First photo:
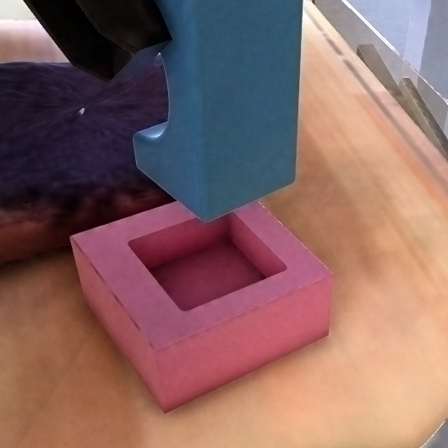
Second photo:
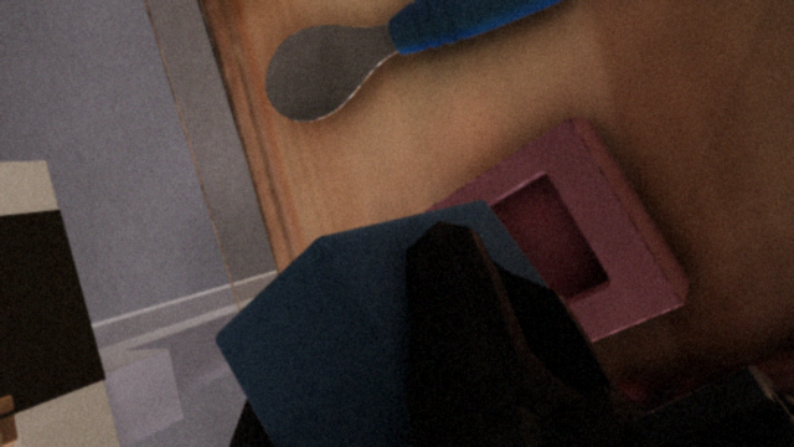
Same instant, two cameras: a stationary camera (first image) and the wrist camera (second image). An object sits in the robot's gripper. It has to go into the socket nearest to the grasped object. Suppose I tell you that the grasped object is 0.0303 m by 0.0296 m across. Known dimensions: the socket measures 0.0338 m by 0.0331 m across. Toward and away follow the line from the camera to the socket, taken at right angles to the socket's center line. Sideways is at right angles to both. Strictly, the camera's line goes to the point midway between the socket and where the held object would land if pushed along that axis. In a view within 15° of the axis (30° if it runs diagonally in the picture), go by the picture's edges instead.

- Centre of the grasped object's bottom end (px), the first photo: (216, 176)
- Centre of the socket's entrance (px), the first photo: (207, 255)
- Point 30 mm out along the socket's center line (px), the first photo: (200, 163)
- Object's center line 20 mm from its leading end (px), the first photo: (213, 106)
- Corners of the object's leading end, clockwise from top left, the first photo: (134, 168), (226, 133), (297, 184), (204, 227)
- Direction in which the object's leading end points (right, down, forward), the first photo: [-0.10, 0.69, 0.72]
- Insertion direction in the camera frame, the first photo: [-0.09, 0.70, 0.71]
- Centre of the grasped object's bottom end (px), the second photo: (475, 285)
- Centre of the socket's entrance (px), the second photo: (523, 255)
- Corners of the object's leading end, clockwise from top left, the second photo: (398, 266), (484, 196), (566, 307), (467, 369)
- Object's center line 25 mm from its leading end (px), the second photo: (426, 313)
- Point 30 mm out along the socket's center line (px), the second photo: (482, 280)
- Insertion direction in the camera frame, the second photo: [0.50, -0.14, 0.85]
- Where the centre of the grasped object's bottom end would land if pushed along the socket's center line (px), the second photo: (509, 264)
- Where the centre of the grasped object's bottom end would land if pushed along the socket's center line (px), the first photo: (221, 248)

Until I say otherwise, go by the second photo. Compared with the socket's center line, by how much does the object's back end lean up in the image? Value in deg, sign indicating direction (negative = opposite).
+1

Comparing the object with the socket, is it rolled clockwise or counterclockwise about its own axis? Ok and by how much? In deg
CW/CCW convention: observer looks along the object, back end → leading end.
7° counterclockwise

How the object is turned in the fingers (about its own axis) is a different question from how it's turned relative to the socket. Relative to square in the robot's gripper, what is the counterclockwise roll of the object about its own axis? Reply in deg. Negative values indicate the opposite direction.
0

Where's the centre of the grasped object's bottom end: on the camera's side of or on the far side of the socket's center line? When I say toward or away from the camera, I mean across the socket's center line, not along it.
Far side

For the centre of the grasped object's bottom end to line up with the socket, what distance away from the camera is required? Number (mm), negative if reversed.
-5
